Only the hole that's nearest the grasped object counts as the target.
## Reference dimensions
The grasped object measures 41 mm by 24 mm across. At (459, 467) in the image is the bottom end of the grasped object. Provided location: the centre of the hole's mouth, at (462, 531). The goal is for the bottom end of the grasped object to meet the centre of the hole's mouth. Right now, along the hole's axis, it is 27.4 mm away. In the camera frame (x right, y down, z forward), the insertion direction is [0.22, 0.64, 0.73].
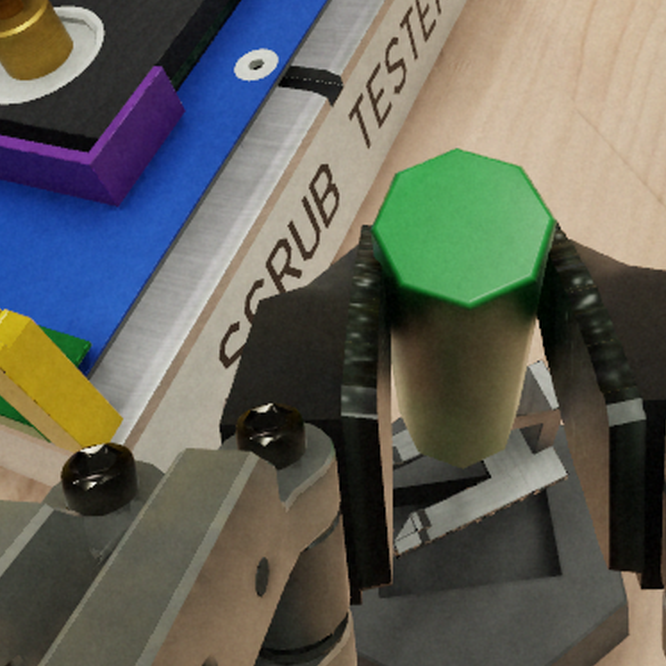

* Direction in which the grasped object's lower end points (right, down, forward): [0.08, 0.52, 0.85]
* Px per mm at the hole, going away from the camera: 4.1
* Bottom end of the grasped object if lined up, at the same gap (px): (444, 486)
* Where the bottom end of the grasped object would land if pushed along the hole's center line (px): (475, 513)
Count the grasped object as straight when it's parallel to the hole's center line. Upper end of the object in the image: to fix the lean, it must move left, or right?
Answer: left
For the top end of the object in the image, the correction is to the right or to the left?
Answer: left
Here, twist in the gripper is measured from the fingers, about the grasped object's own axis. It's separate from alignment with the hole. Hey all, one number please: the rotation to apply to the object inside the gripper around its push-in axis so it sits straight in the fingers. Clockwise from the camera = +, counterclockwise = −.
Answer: 22°
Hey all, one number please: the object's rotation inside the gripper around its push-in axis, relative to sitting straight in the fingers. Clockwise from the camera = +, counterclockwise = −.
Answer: -22°
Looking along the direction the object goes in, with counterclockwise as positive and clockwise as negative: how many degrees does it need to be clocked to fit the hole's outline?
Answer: -19°
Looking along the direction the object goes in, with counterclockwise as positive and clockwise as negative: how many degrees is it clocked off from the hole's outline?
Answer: 19°
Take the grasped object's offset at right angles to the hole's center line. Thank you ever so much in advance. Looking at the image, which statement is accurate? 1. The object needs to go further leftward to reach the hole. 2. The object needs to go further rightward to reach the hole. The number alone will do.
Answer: 1
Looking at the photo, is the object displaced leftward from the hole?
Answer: No
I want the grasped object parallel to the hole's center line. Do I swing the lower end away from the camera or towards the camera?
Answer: Towards
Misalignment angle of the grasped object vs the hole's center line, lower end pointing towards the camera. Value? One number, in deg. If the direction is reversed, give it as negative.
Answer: -12
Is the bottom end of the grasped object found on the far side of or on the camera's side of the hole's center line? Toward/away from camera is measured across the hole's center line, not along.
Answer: Far side
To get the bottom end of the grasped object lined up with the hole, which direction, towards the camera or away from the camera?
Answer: Towards
